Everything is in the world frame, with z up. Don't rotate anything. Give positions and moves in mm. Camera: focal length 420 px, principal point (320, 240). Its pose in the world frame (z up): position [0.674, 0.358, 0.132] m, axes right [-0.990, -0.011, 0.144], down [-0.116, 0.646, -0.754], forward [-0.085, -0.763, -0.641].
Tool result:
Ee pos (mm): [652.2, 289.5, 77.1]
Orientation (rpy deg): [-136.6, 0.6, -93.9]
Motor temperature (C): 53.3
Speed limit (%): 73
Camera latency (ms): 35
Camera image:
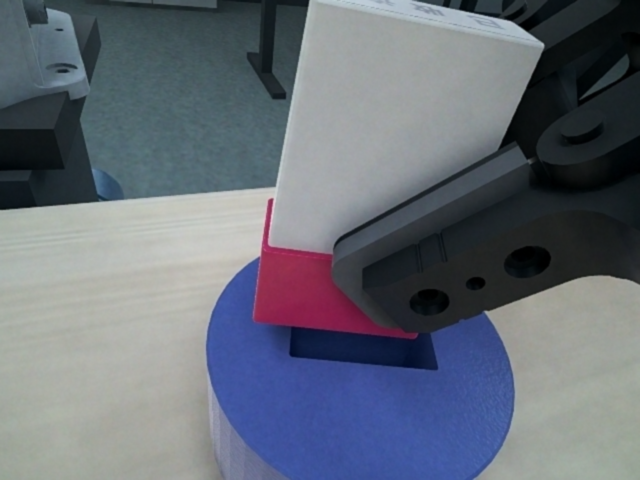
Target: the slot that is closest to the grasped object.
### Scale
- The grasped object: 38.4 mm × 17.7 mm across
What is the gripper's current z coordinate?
77.1 mm

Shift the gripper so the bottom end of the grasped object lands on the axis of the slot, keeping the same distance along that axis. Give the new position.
[642.0, 287.0, 77.1]

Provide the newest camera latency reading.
35 ms
